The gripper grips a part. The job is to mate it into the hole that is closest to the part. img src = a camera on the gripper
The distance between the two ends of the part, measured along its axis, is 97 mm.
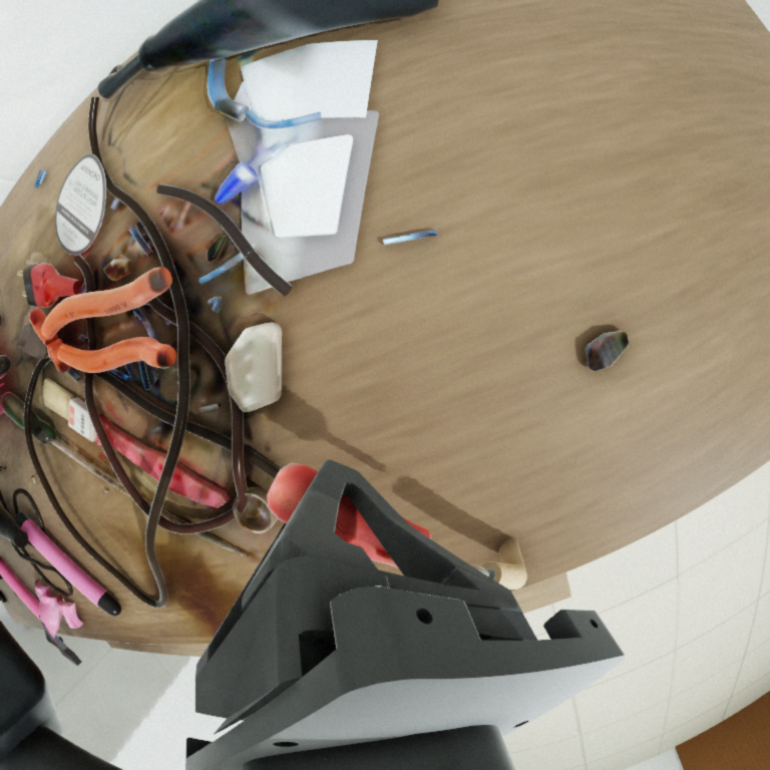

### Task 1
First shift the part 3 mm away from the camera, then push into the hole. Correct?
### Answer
No. Tilt the part's rear end 12° down in the image and 20° toward the camera, pivoting on its leading end. Then make that move, and guide it straight in.
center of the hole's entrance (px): (489, 575)
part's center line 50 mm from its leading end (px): (387, 535)
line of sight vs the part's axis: 54°
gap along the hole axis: 6 mm
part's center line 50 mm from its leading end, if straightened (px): (406, 566)
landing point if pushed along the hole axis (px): (495, 575)
